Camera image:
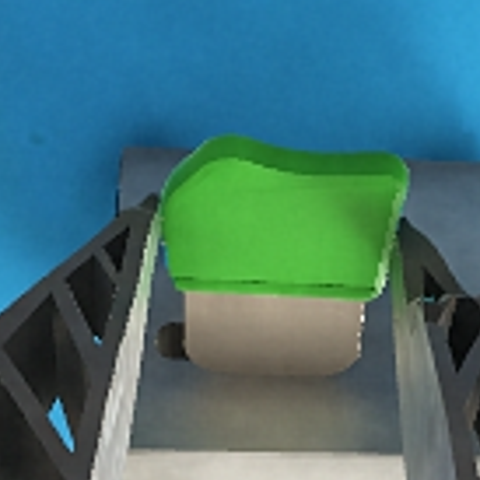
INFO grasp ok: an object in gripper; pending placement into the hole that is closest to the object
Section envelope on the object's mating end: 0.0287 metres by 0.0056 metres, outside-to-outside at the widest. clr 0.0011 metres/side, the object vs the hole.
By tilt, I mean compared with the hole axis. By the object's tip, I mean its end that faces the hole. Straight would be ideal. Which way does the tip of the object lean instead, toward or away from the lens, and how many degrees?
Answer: Away from the lens, 13°
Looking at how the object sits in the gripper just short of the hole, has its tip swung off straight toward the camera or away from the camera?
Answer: Its tip has swung 13° away from the camera.
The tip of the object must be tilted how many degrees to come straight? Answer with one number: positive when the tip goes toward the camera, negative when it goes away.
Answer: +13°
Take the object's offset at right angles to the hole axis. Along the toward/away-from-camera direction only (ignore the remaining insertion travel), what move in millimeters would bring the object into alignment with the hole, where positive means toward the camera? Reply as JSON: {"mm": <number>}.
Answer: {"mm": -7.0}
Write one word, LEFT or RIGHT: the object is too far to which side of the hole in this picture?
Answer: RIGHT
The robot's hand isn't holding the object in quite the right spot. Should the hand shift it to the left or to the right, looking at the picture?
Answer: It should shift it to the left.
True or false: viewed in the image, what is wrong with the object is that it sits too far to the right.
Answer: True
